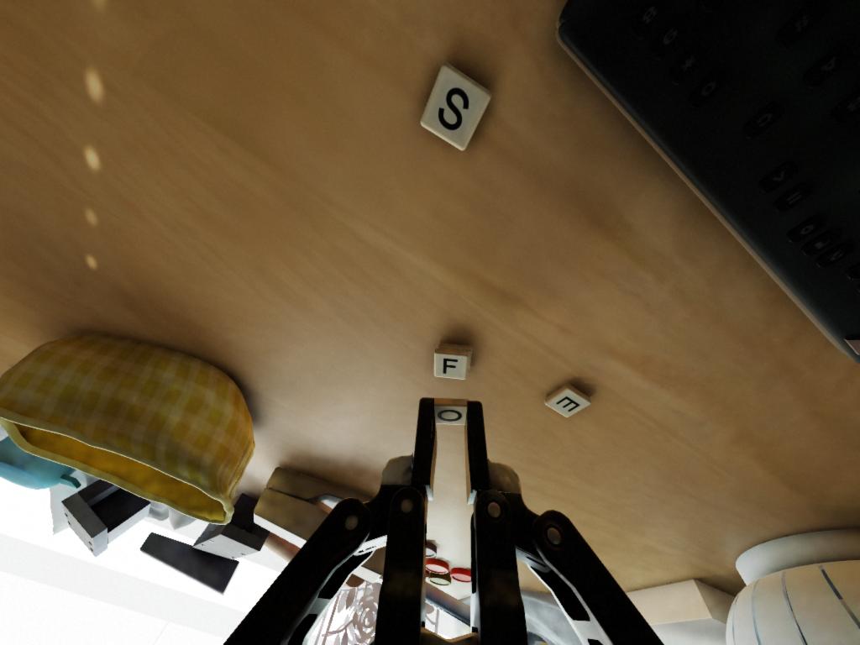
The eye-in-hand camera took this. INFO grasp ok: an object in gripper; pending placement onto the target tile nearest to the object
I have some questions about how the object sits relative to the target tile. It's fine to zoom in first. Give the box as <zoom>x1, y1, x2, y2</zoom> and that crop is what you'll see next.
<zoom>370, 300, 510, 440</zoom>
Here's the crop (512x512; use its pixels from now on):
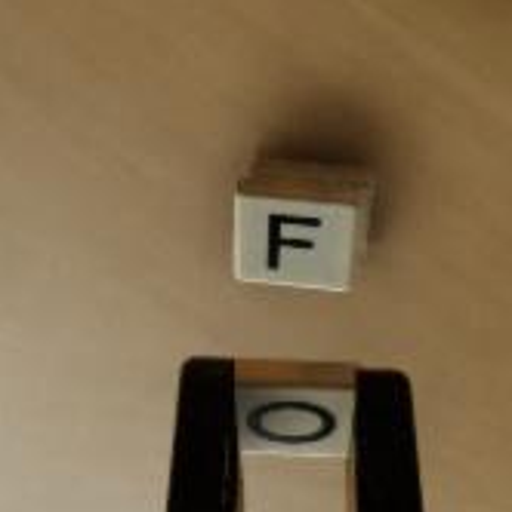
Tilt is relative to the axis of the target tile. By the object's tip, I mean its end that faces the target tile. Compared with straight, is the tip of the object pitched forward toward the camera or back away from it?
The tip is pitched forward toward the camera.
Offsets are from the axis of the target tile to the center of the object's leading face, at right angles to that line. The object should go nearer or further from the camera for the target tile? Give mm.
Nearer, 4.9 mm.
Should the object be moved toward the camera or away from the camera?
toward the camera
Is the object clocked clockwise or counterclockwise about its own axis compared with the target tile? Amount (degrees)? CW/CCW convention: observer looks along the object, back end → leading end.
0 deg
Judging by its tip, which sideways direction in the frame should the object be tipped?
Right
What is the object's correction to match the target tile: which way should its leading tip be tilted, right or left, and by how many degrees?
Right, 6 degrees
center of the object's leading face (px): [291, 394]
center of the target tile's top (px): [294, 244]
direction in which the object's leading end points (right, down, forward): [0.06, -0.67, 0.74]
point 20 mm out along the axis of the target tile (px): [281, 343]
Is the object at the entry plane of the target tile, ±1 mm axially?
no
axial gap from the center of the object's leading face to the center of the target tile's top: 24.3 mm
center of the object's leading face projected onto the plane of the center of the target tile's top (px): [306, 269]
